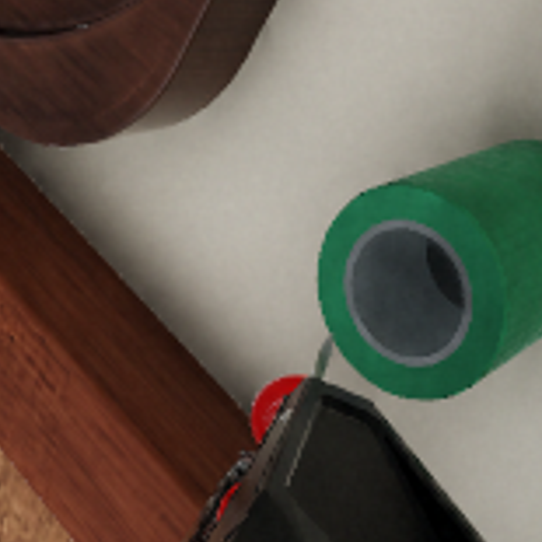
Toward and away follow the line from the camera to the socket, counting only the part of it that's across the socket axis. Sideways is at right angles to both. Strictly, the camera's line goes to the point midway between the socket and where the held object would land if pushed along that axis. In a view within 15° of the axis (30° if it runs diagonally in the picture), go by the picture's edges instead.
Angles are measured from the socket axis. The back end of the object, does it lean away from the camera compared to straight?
No
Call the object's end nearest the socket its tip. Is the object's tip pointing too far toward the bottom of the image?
No
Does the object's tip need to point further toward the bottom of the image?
Yes
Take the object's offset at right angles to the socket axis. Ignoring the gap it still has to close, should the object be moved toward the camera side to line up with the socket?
Yes
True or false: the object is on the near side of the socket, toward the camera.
False
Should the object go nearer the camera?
Yes
